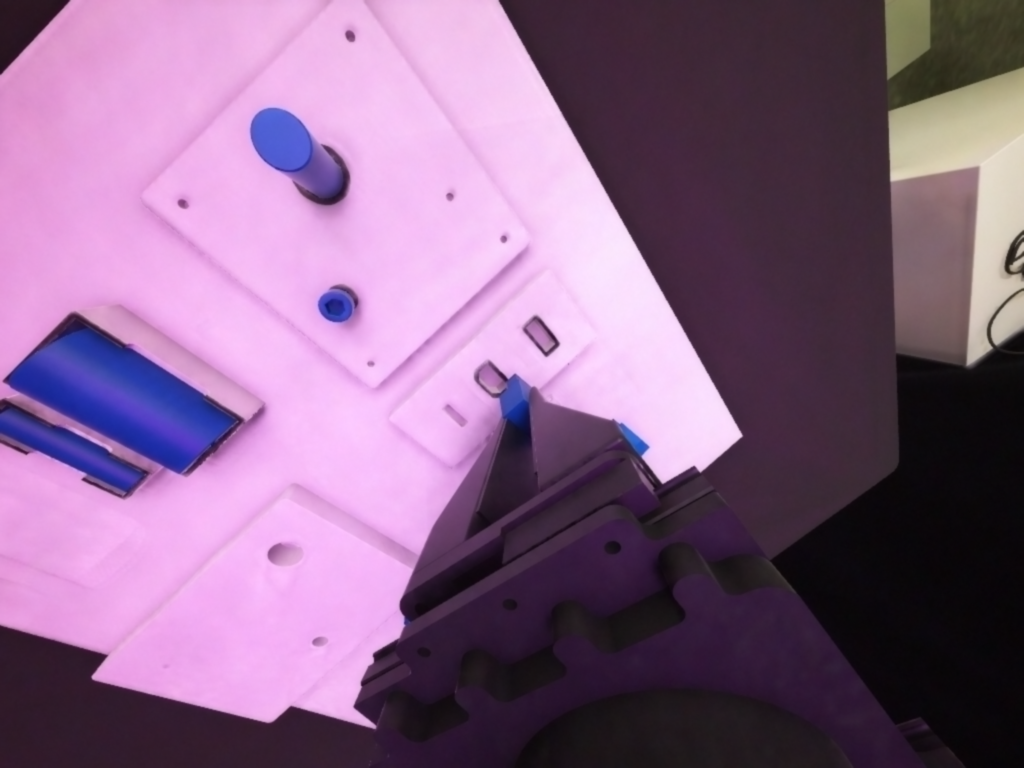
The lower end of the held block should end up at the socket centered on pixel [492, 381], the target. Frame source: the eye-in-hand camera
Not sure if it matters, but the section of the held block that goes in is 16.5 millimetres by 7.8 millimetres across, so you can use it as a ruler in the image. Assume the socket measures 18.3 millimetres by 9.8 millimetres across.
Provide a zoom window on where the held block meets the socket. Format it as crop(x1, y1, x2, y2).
crop(440, 300, 580, 440)
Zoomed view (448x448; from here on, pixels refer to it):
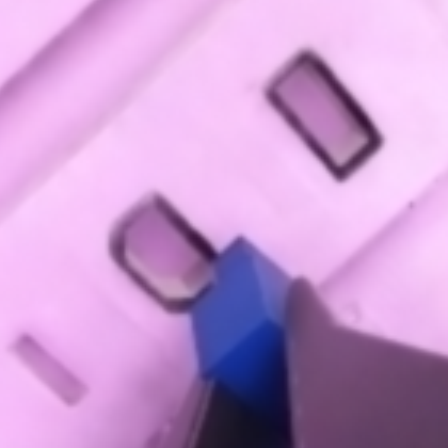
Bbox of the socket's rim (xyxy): [124, 207, 215, 300]
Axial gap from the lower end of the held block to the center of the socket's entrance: 30.0 mm

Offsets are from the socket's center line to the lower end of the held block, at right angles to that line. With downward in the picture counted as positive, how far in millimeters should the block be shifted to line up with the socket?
+5.9 mm

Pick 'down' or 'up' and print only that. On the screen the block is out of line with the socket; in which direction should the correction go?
down
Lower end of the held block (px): (259, 283)

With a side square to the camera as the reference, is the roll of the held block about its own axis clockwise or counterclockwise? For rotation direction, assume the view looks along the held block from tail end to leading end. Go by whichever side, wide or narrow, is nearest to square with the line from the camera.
Counterclockwise
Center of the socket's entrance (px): (166, 259)

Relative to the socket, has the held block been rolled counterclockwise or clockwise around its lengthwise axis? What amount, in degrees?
Counterclockwise, 6°

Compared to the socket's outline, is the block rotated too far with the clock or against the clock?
against

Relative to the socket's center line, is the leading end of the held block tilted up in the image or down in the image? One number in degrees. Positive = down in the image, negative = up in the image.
-11

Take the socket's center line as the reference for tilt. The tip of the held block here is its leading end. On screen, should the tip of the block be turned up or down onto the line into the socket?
down
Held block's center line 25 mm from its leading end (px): (288, 385)

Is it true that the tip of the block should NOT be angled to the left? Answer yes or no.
no
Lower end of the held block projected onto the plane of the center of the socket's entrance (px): (212, 224)
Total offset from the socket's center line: 10.2 mm
